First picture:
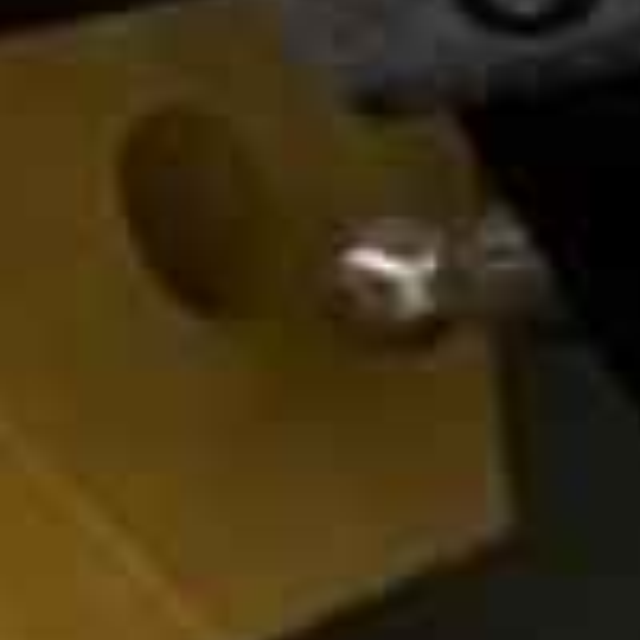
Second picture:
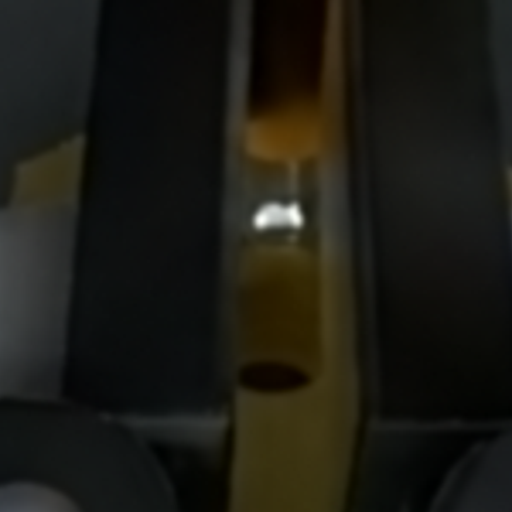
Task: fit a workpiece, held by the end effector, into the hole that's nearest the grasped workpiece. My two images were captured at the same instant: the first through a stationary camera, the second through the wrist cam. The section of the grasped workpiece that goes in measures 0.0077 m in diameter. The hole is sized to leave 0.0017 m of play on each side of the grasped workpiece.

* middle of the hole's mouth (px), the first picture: [206, 214]
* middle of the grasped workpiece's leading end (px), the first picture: [341, 293]
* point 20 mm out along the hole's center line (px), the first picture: [619, 62]
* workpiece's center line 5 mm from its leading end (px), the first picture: [455, 281]
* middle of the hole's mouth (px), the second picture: [271, 316]
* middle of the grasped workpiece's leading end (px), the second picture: [277, 220]
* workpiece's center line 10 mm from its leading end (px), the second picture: [280, 130]
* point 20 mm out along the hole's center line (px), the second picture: [276, 213]
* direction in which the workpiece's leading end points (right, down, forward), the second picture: [0.01, 0.60, 0.80]
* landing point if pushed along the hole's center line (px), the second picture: [276, 232]
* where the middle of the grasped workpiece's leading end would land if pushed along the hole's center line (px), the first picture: [293, 308]
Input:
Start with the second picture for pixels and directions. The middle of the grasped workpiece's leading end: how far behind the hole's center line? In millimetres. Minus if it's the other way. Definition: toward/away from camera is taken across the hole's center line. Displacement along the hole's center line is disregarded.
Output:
6.2
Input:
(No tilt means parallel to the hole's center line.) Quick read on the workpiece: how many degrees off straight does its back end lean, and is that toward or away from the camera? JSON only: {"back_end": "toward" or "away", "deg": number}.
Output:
{"back_end": "away", "deg": 14}
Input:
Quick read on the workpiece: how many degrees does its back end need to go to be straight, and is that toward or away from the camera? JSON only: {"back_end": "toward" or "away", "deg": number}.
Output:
{"back_end": "toward", "deg": 14}
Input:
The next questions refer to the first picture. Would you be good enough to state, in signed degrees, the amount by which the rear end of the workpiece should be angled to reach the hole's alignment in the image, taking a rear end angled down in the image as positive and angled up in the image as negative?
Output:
-12°
